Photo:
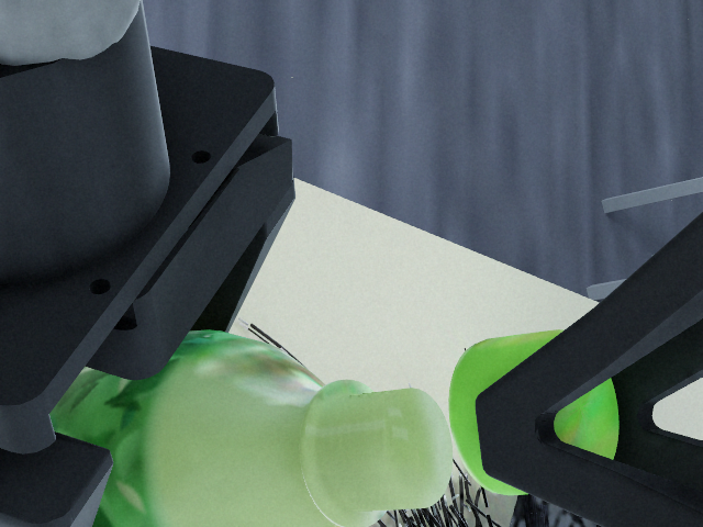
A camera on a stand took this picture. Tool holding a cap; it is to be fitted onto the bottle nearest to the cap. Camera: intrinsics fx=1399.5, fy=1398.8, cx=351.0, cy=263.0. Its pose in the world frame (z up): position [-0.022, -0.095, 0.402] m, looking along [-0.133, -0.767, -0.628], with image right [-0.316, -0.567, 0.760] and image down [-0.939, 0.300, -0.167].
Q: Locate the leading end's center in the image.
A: (495, 417)
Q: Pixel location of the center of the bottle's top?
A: (417, 447)
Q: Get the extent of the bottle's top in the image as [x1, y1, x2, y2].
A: [379, 387, 453, 508]
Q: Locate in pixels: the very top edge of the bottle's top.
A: (410, 387)
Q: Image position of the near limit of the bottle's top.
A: (379, 452)
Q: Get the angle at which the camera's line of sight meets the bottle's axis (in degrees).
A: 52.6
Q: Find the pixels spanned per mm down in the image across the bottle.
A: 5.0
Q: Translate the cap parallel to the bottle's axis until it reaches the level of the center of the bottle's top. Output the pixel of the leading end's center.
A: (414, 426)
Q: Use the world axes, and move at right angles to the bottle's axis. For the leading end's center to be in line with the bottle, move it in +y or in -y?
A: +y
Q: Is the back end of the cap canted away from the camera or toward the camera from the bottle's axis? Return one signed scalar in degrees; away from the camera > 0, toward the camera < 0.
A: -1.2
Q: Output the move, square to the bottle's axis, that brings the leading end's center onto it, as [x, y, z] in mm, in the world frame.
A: [-4.1, 1.2, 0.0]
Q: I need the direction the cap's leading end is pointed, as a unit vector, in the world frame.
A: [-0.02, -0.01, -1.00]
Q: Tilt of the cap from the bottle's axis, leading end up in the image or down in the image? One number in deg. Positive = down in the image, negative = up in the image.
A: 1.0
